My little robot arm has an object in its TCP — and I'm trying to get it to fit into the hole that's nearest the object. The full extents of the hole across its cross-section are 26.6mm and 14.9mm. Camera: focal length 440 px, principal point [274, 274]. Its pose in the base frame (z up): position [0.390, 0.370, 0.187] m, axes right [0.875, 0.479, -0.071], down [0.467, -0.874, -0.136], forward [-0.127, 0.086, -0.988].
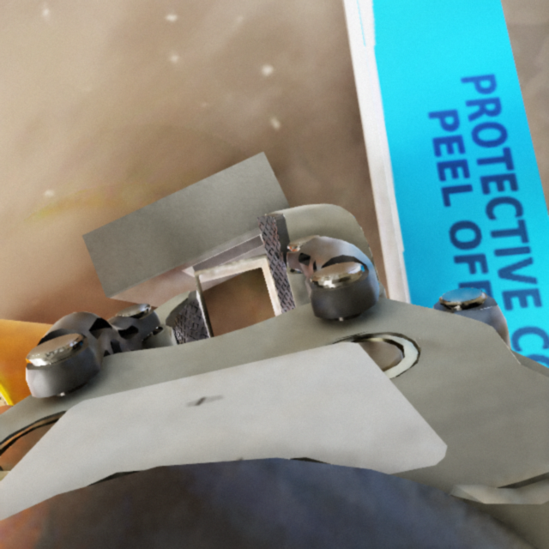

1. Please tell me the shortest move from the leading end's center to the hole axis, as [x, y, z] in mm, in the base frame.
[0.0, 0.0, -0.2]
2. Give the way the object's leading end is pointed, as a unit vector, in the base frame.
[-0.71, 0.70, -0.02]
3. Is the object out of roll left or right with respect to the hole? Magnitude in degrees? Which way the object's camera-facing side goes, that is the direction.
Right, 12°
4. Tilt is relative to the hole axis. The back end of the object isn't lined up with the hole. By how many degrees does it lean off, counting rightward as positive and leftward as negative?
-8°
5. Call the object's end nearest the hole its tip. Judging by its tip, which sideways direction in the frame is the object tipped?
Right
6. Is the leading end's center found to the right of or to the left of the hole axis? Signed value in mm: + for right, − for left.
0.0
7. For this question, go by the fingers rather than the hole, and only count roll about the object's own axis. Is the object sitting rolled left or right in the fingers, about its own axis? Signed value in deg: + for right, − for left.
10
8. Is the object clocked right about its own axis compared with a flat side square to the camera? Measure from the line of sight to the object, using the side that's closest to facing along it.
Yes
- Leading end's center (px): [230, 266]
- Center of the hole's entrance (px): [226, 256]
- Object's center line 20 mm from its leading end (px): [246, 323]
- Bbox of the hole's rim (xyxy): [185, 235, 263, 275]
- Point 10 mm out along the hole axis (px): [238, 282]
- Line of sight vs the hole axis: 76°
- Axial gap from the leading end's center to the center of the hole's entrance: 4.0 mm
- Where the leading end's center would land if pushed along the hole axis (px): [226, 256]
